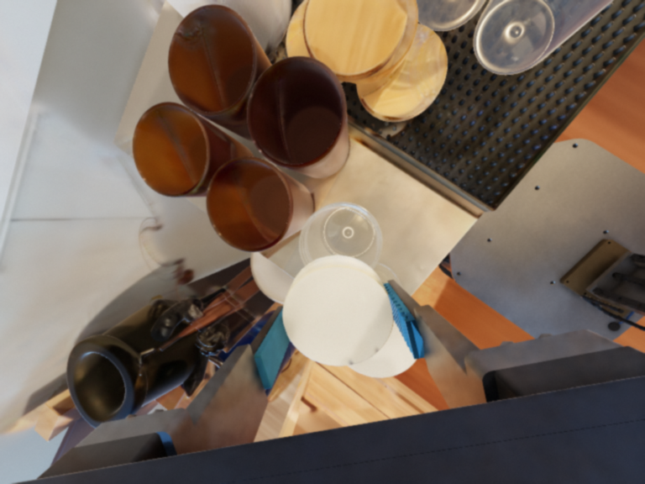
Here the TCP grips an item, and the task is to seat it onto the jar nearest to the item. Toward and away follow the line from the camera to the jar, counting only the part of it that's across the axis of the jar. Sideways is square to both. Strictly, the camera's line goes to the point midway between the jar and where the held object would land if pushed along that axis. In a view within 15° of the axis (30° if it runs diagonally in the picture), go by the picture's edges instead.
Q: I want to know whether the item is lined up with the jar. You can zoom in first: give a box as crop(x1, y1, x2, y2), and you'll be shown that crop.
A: crop(220, 140, 470, 390)
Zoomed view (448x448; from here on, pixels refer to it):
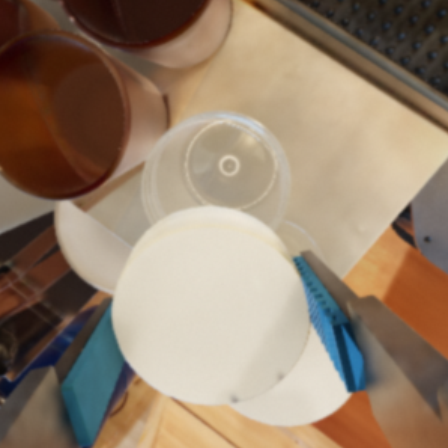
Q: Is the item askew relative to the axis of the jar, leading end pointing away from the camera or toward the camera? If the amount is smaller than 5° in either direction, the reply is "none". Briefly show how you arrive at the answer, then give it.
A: Leading end at [209, 288]
20 mm back along its center line: [210, 319]
If it were straight, that would be at [201, 315]
The difference has a component of 0.3 px away from the camera
At about 3.0 px/mm, that's 0.3 / 3.0 = 0.1 mm
Its rear end leans asin(0.1 / 20) = 0° that way
So: none
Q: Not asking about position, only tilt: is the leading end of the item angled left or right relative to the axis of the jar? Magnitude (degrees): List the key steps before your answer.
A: Leading end at [209, 288]
20 mm back along its center line: [210, 319]
If it were straight, that would be at [201, 315]
The difference has a component of 10.2 px right
At about 3.31 px/mm, that's 10.2 / 3.31 = 3.1 mm
Its rear end leans asin(3.1 / 20) = 9° that way, so its leading end points left
So: Left, 9°
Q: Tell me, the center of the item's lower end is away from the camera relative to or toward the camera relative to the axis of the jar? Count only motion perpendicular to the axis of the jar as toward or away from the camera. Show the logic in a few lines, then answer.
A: Leading end at [209, 288], jar at [211, 191]
Gap along the axis ≈ 13.3 mm
Pushed straight on, it lands at [213, 274]
Its miss has a component of 74.6 px away from the camera
Scale that way ≈ 2.51 px/mm
Offset = 74.6 / 2.51 = 29.7 mm
So: Away
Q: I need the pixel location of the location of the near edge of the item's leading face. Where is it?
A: [243, 211]
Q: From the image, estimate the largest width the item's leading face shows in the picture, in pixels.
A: 172 px
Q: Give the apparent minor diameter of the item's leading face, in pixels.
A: 158 px
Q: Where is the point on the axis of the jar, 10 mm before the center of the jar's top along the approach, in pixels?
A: [207, 196]
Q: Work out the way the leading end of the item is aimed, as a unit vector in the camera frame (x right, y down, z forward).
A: [0.05, -0.21, 0.98]
